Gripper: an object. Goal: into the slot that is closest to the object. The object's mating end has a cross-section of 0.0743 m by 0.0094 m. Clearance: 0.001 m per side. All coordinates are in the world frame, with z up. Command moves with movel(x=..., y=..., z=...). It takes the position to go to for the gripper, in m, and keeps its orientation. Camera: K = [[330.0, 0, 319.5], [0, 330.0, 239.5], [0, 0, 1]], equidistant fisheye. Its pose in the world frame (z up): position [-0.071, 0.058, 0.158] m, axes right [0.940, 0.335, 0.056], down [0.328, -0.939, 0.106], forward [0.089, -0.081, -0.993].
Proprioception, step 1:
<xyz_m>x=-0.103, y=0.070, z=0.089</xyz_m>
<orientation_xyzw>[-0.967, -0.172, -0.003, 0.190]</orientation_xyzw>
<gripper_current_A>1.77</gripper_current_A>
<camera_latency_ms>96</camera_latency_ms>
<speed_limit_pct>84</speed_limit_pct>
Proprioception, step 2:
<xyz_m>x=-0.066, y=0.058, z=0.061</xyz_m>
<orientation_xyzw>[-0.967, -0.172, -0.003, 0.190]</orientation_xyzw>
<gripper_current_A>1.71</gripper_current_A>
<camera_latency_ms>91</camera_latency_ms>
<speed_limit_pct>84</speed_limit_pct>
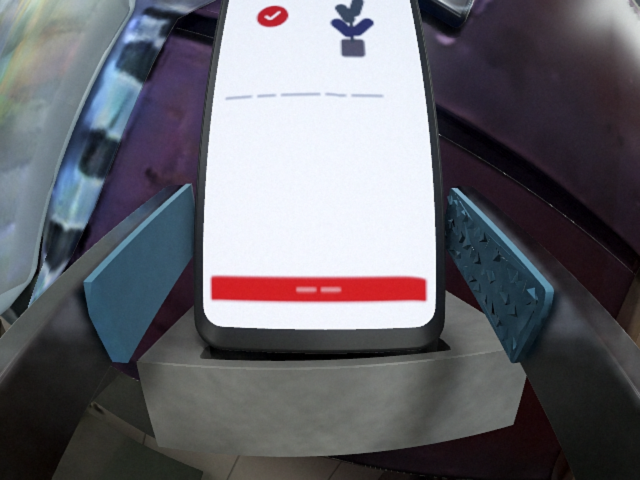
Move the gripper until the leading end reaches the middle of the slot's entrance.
movel(x=-0.063, y=0.058, z=0.060)
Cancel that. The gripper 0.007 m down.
movel(x=-0.066, y=0.058, z=0.054)
